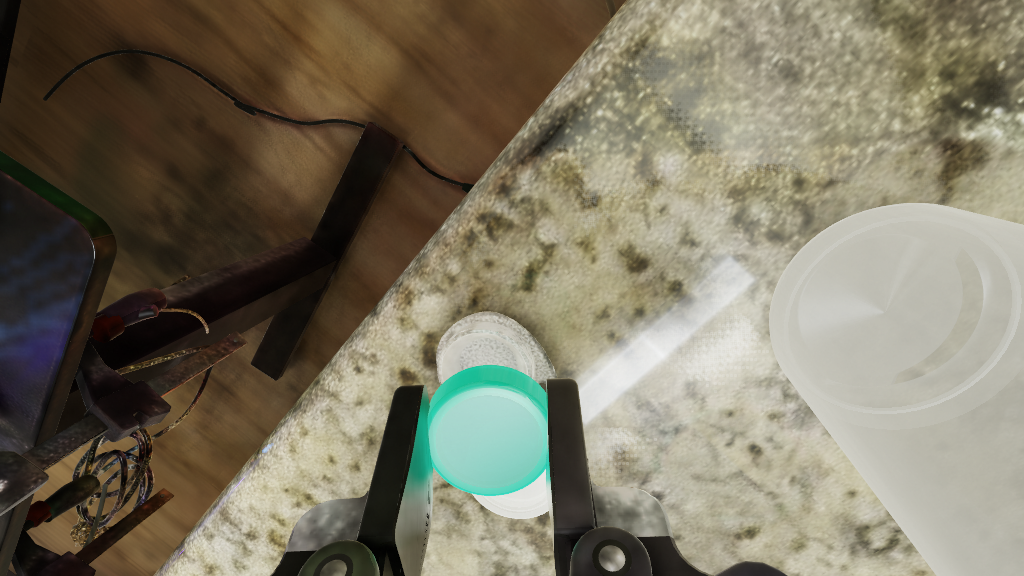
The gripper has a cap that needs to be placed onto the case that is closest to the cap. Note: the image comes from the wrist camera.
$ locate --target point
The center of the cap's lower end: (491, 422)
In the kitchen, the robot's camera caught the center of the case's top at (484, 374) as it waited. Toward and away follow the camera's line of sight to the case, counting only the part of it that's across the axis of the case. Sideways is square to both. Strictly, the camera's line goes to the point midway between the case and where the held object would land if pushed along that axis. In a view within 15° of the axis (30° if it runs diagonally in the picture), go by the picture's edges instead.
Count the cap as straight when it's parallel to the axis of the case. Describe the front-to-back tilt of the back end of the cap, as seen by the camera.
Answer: Leaning toward the camera
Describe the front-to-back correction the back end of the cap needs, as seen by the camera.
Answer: Leaning away from the camera
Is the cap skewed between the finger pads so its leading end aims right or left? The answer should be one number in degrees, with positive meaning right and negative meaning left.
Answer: 0.0
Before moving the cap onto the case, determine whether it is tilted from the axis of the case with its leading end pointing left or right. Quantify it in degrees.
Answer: Left, 8.2°
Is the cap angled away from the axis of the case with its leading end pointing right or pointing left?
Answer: Left
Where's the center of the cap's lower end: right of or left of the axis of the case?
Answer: Right
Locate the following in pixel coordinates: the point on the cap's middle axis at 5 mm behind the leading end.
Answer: (490, 434)
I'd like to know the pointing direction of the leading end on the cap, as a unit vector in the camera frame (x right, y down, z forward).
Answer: [0.01, -0.30, 0.96]
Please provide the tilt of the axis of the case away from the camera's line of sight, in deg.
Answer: 30.0°
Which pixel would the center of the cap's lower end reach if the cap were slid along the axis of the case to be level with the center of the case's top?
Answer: (507, 379)
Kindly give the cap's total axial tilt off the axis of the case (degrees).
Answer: 9.1°
